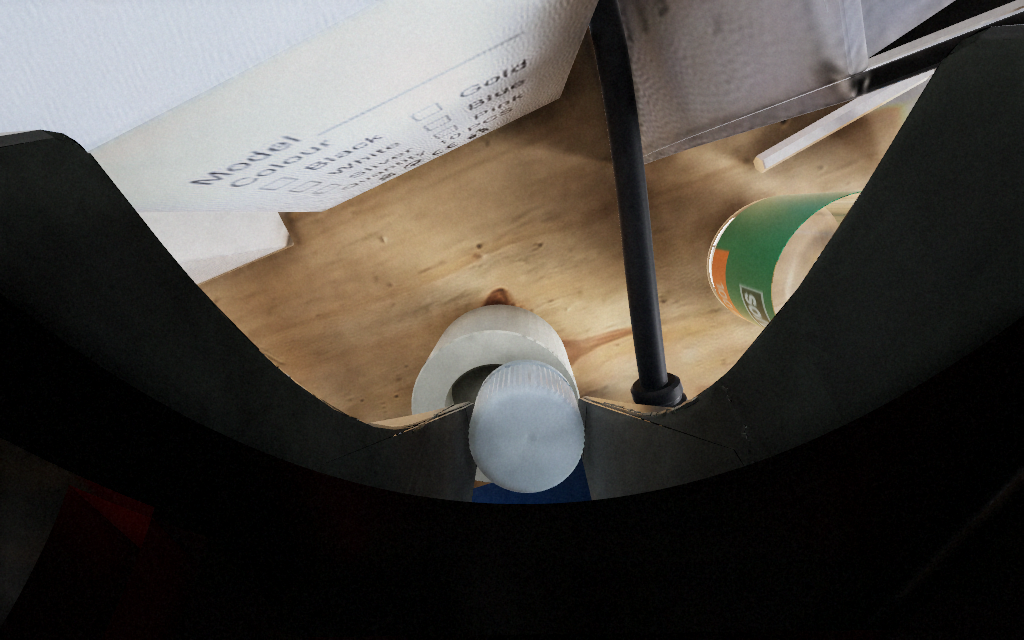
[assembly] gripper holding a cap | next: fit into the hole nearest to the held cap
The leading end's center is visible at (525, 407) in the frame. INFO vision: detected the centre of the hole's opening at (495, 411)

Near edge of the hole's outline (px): (497, 363)
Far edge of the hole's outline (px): (494, 456)
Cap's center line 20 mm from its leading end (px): (526, 436)
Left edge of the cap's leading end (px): (476, 404)
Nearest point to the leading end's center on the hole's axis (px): (495, 415)
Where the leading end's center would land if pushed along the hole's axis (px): (525, 403)
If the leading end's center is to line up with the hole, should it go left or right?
Left
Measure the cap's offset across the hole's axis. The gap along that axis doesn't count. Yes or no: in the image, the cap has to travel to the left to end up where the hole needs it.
Yes
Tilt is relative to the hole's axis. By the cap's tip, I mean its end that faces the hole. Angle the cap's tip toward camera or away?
toward
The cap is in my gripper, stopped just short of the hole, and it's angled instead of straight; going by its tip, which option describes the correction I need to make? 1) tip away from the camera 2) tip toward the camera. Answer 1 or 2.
2
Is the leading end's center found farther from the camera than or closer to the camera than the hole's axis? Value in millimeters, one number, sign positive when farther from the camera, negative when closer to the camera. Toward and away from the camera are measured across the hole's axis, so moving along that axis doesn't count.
-3
